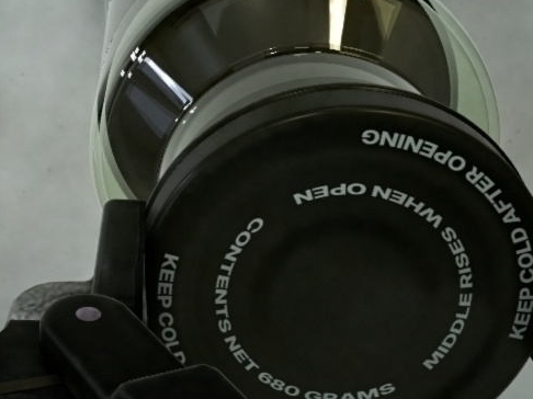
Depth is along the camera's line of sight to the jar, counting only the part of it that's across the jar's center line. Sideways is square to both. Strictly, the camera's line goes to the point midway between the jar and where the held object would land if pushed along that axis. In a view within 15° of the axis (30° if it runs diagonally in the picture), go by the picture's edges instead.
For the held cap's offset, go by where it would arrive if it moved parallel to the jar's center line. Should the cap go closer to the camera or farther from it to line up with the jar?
Farther
